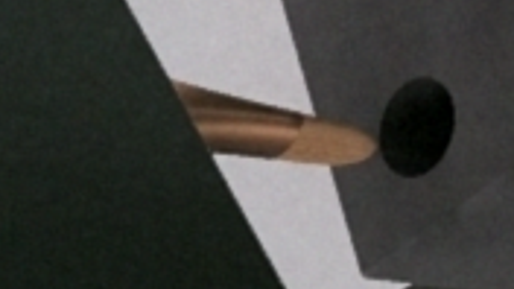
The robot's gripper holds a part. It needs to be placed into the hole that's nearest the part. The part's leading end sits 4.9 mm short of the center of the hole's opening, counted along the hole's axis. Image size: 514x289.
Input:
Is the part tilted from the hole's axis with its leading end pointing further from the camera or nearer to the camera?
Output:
Nearer
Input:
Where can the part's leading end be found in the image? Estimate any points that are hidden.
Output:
[373, 151]
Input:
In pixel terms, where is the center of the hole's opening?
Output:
[416, 127]
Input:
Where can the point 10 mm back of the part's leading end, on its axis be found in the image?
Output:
[269, 133]
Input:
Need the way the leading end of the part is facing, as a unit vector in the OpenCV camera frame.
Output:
[0.85, 0.18, 0.50]
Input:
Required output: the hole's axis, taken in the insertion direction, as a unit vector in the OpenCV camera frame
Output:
[0.69, 0.18, 0.70]
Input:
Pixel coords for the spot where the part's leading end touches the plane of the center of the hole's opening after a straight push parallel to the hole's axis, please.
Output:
[412, 158]
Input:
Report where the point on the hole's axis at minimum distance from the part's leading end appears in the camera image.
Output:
[377, 119]
